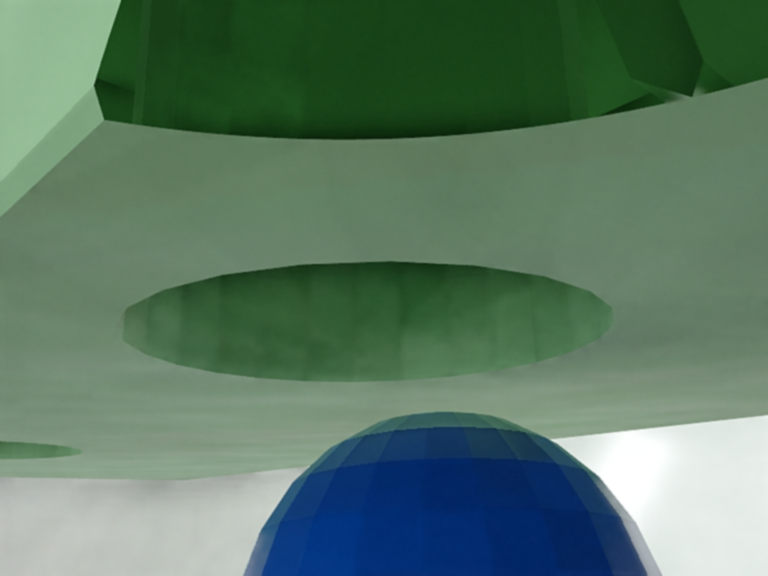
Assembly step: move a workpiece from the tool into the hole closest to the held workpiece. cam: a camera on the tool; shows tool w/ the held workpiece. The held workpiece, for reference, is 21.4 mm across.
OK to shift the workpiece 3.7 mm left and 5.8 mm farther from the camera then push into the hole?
Not yet. That move goes the wrong way. Tilt the workpiece's rear end 7° farther from the camera, pivoting on its leading end. Shift the workpiece 3.7 mm left and 5.8 mm closer to the camera. Then push it straight in.
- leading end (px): (440, 418)
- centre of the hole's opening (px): (367, 339)
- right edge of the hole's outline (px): (607, 332)
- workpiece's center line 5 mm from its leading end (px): (444, 511)
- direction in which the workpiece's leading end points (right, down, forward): [-0.01, -0.91, 0.41]
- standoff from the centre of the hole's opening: 3.2 mm
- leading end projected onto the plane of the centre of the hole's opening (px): (438, 360)
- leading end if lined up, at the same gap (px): (368, 405)
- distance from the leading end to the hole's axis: 6.8 mm
